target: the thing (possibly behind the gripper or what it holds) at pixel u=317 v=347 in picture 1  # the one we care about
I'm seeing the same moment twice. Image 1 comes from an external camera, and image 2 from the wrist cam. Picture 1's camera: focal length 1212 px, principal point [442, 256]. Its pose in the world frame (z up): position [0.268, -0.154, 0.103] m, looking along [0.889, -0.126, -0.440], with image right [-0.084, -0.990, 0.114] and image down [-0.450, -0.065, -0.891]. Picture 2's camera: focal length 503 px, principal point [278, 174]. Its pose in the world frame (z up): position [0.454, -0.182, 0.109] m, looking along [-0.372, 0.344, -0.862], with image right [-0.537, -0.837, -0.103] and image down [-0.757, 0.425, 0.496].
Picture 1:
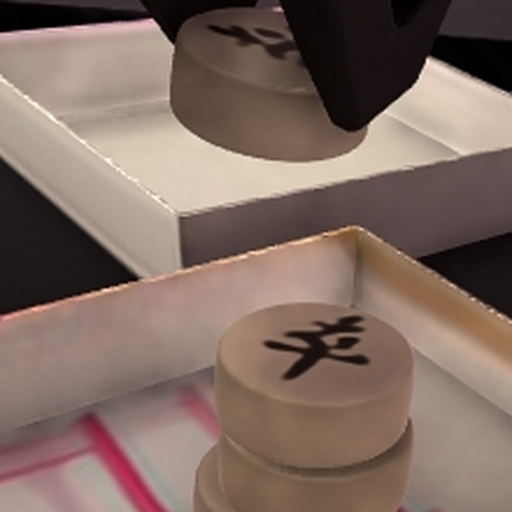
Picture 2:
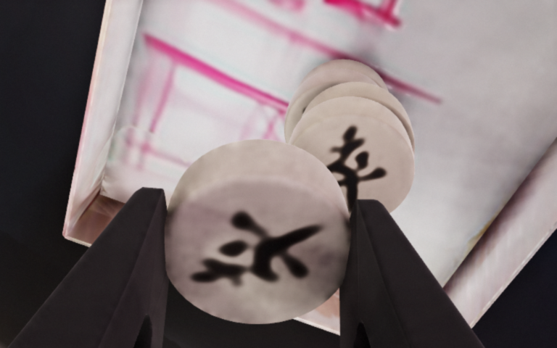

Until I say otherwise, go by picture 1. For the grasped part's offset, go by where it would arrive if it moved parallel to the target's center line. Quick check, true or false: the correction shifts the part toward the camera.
True
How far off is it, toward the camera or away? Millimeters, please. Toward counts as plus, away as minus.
-14.3 mm
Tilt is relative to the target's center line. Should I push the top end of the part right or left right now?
Left
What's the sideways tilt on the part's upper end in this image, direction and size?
Right, 5°
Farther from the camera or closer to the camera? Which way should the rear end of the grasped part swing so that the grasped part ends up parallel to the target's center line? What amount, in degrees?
farther, 4 deg
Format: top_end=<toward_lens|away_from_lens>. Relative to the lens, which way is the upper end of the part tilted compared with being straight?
top_end=toward_lens
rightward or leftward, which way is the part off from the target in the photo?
leftward
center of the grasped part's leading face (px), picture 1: [269, 117]
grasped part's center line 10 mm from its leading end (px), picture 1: [280, 48]
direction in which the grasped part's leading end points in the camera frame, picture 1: [-0.21, 0.84, 0.49]
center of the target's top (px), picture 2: [349, 175]
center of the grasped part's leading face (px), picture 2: [258, 213]
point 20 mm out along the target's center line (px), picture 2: [351, 233]
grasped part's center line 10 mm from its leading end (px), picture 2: [257, 256]
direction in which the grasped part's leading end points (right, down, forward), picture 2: [-0.02, -0.51, 0.86]
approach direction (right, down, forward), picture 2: [0.10, -0.50, 0.86]
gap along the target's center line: 2.65 cm
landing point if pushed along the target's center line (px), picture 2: [276, 138]
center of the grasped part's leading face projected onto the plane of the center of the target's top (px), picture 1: [259, 292]
